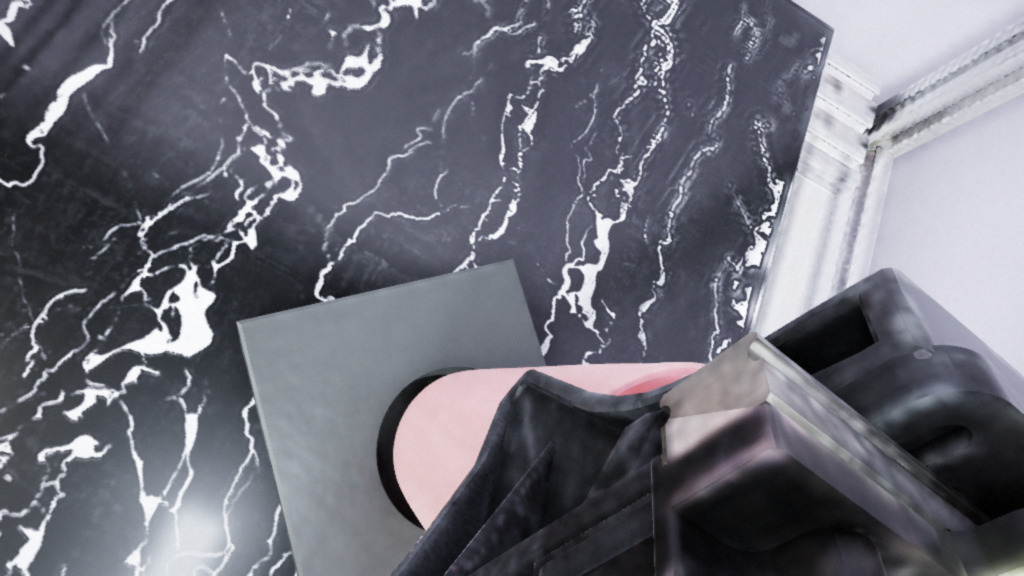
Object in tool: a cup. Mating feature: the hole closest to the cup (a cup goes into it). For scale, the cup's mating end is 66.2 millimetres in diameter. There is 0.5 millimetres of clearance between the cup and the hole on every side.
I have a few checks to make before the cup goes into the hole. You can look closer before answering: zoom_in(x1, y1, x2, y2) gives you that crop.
zoom_in(310, 256, 630, 576)
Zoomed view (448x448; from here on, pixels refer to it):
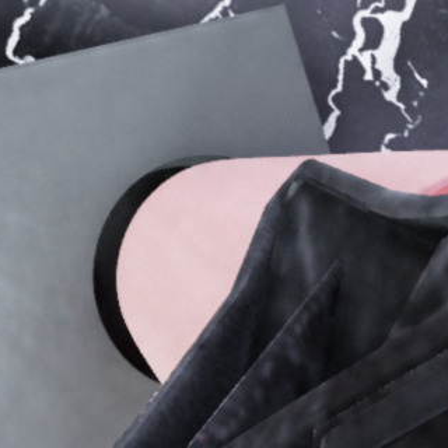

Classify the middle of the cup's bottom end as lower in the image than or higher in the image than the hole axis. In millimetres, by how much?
0 mm

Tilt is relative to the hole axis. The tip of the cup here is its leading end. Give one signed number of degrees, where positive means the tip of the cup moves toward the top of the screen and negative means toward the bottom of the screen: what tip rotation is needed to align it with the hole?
-13

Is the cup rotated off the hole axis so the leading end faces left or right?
left

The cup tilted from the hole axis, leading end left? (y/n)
yes
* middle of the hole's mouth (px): [210, 270]
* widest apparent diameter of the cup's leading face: 220 px
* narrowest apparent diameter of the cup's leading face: 194 px
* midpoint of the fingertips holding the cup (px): [356, 178]
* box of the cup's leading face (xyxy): [115, 160, 315, 376]
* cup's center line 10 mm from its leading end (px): [233, 274]
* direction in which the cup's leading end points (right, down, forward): [-0.43, 0.01, 0.90]
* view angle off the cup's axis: 25 deg
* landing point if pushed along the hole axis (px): [210, 269]
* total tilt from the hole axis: 15 deg
